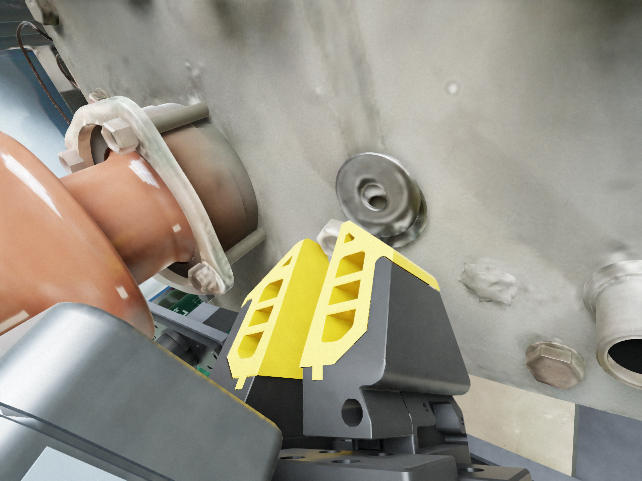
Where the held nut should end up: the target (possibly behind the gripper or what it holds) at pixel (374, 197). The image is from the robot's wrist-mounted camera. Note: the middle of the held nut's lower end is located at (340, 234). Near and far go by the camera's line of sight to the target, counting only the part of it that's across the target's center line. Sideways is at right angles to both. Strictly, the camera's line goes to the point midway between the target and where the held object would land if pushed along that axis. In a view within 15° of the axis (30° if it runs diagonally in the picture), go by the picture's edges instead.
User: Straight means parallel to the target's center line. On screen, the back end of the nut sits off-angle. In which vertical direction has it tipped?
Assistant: Down

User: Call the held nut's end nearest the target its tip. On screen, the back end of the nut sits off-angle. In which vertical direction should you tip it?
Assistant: Up

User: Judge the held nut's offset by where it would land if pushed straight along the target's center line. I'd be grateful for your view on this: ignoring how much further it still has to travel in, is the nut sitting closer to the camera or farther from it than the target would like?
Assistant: farther

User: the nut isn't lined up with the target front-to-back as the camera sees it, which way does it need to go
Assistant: forward, toward the camera

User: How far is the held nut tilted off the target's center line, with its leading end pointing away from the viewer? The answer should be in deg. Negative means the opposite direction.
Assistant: 2

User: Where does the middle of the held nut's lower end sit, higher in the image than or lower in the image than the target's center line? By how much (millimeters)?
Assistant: 1.1 mm lower

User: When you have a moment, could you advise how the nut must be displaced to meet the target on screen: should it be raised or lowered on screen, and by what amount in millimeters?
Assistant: Raised, 1.1 mm
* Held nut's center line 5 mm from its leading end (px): (336, 241)
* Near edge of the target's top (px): (403, 168)
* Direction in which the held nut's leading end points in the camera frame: [0.40, -0.63, 0.67]
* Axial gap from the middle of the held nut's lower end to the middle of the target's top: 25.8 mm
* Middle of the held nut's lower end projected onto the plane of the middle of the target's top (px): (367, 207)
